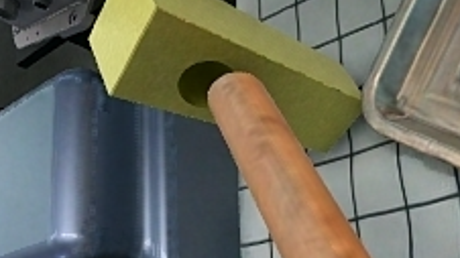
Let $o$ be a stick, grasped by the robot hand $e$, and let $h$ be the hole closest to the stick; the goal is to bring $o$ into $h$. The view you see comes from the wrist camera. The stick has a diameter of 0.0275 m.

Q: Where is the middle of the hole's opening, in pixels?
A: (209, 85)
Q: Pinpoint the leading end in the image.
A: (237, 97)
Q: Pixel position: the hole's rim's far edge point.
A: (220, 105)
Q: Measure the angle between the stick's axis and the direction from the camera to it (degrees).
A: 34°
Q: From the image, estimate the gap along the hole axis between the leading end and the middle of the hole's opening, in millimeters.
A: 19.0 mm
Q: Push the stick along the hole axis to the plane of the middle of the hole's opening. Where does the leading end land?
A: (224, 72)
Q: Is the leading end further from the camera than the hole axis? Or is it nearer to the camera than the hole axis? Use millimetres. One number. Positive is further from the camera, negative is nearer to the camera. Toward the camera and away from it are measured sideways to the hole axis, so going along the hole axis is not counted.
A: -4.4
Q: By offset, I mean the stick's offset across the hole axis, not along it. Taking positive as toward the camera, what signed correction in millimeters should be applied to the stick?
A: -4.4 mm
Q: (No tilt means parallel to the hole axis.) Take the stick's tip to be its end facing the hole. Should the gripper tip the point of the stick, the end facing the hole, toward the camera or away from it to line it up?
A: Toward the camera
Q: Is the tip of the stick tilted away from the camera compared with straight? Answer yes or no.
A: yes
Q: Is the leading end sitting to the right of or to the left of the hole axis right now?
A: Right
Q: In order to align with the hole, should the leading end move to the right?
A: No
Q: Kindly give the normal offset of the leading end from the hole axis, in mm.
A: 10.5 mm
